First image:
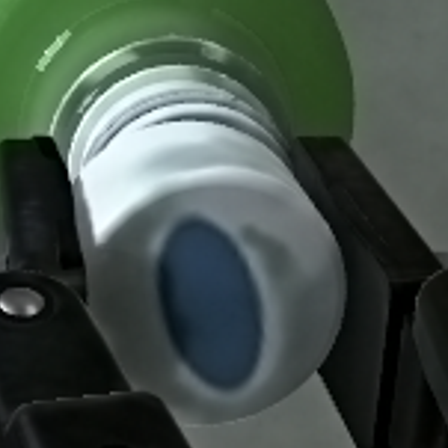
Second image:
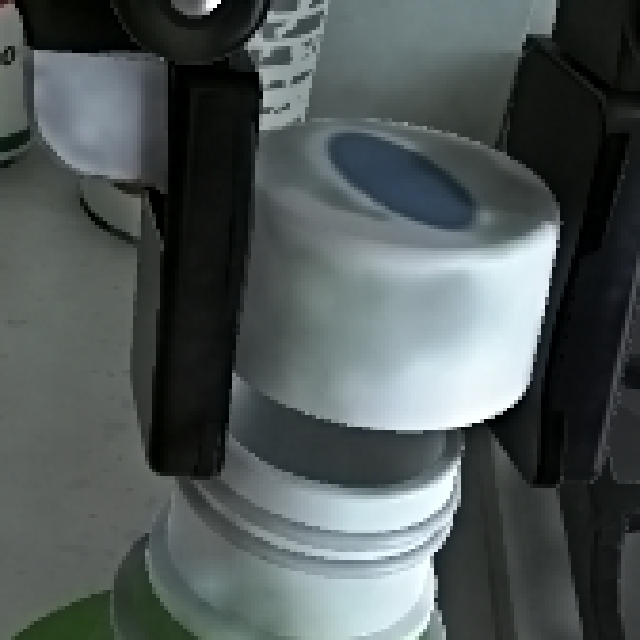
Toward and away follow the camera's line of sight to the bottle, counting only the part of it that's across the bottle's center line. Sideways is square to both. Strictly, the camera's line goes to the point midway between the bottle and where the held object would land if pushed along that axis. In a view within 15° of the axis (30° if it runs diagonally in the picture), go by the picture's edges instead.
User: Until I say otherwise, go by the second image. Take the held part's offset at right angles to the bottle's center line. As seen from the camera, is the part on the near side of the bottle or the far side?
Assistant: far
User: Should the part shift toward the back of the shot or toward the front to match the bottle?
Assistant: Toward the front
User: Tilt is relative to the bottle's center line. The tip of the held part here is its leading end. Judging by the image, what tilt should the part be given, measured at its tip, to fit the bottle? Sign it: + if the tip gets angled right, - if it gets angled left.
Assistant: -4°
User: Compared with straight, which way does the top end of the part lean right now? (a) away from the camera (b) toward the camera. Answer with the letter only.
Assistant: a
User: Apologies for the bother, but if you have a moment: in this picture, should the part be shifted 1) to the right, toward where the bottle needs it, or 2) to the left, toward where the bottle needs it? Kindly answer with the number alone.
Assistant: 2
